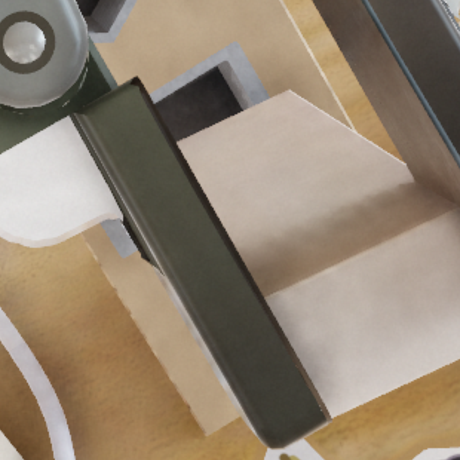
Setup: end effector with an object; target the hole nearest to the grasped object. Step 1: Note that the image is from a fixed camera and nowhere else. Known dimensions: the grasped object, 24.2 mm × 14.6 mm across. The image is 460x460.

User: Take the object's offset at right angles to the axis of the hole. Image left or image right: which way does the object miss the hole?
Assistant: Image right
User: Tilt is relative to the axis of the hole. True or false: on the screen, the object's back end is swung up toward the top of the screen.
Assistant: True
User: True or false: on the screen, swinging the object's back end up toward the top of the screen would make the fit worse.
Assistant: True
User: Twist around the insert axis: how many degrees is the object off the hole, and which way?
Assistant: 7°, clockwise
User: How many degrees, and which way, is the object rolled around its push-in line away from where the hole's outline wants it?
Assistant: 7° clockwise.
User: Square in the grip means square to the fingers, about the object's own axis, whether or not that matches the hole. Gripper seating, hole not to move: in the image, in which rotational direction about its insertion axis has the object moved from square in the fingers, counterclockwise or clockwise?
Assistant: Clockwise
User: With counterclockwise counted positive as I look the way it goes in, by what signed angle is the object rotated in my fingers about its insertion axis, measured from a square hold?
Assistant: -5°
